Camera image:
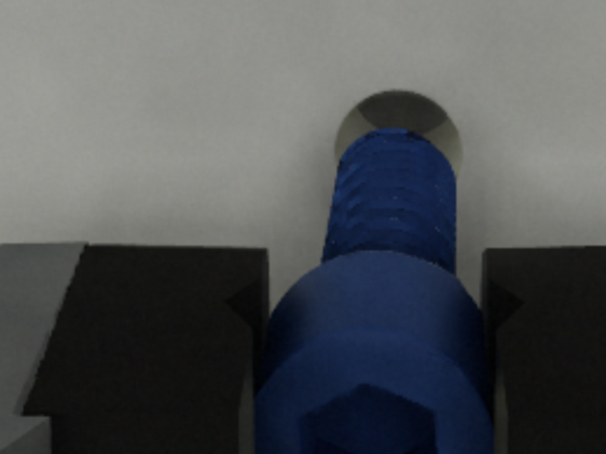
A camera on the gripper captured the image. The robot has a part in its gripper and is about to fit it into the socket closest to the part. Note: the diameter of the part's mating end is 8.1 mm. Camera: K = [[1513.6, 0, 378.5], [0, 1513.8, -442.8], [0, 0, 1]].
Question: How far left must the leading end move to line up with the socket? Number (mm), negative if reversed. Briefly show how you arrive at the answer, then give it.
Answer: Leading end at (396, 184), socket at (398, 153)
Gap along the axis ≈ 6.8 mm
Pushed straight in, it lands at (400, 141)
Its miss has a component of 0.6 px right
Scale that way ≈ 13.95 px/mm
Offset = 0.6 / 13.95 = 0.0 mm
=> 0.0
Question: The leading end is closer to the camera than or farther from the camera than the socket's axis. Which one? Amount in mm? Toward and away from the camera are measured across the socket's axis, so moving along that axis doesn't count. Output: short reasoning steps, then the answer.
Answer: Leading end at (396, 184), socket at (398, 153)
Gap along the axis ≈ 6.8 mm
Pushed straight in, it lands at (400, 141)
Its miss has a component of 12.6 px closer to the camera
Scale that way ≈ 13.7 px/mm
Offset = 12.6 / 13.7 = 0.9 mm
=> Closer, 0.9 mm
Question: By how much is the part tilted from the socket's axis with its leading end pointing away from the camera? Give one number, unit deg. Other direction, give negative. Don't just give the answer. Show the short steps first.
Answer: If it were straight, the part would be seen about 25° from end-on
It's seen about 26° from end-on
Its rear end leans 26 - 25 = 1° farther from the camera, so its leading end points closer to the camera
=> -1
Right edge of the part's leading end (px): (457, 191)
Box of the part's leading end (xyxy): [336, 125, 456, 242]
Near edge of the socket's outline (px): (404, 92)
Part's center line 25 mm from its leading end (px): (373, 416)
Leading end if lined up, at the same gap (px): (394, 197)
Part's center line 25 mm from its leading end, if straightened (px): (375, 405)
